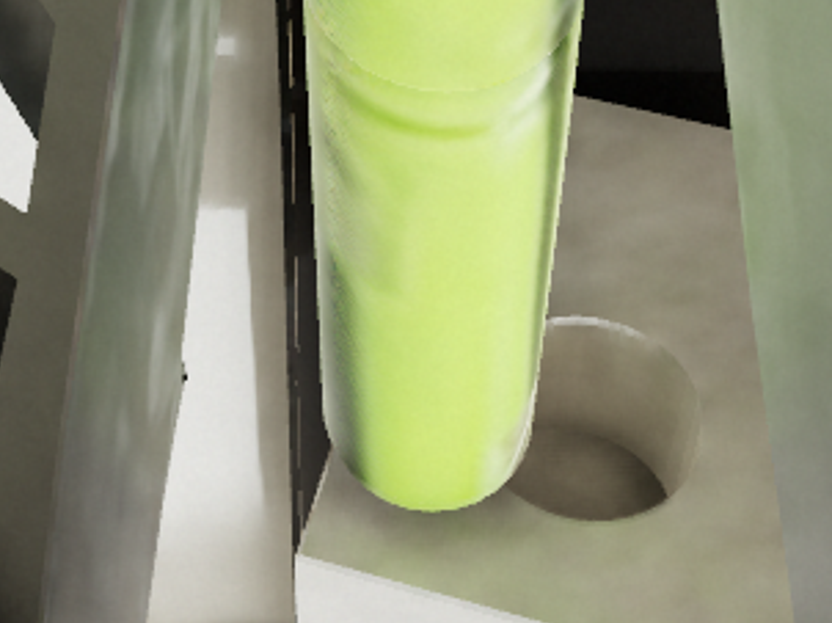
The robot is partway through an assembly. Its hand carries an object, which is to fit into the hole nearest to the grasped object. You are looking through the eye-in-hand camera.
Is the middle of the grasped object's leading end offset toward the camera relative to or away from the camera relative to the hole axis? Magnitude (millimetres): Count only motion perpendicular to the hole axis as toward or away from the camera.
Toward, 5 mm
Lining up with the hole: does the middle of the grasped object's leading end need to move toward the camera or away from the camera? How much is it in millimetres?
Away, 5 mm
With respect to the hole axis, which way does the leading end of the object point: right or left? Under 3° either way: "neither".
neither
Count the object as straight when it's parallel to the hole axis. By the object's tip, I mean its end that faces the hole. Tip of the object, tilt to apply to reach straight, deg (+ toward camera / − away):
3°
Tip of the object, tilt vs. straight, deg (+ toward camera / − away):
-3°
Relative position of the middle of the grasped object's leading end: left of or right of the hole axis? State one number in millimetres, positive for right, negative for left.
-14
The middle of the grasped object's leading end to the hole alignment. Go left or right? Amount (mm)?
Right, 14 mm
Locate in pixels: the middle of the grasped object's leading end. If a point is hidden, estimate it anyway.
(429, 422)
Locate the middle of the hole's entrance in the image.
(584, 416)
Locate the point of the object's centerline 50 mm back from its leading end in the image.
(441, 137)
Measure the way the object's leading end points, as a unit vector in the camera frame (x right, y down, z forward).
[0.10, 0.53, 0.84]
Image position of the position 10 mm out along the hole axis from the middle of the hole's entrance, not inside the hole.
(593, 363)
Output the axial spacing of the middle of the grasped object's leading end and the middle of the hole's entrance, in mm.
3 mm
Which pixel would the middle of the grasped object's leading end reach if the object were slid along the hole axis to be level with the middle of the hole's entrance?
(428, 438)
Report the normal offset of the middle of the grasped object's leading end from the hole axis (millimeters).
15 mm
